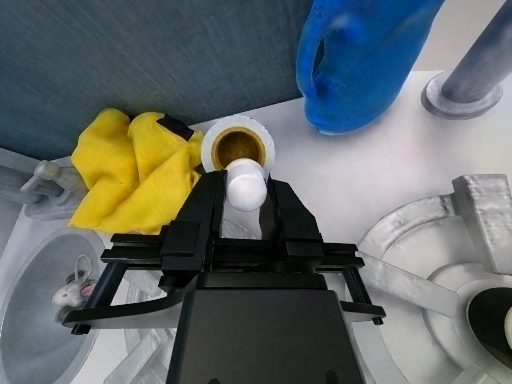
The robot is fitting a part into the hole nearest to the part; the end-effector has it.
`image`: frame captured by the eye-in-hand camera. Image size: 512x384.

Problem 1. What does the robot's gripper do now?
Tilt the part's back end 6° up in the image, pivoting on its leading end. Shift the part 3 mm left and 14 mm up in the image. Then push it straight in.
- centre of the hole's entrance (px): (238, 155)
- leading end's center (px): (244, 179)
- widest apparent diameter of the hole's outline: 48 px
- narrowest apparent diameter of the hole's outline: 46 px
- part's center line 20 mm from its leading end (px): (246, 191)
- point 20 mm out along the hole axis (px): (239, 158)

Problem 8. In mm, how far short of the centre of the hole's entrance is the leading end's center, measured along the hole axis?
Hard to tell when looking along the axis: roughly 0 to 10 mm. A side view would settle it.
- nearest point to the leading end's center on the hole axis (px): (238, 155)
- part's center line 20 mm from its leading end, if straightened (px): (245, 187)
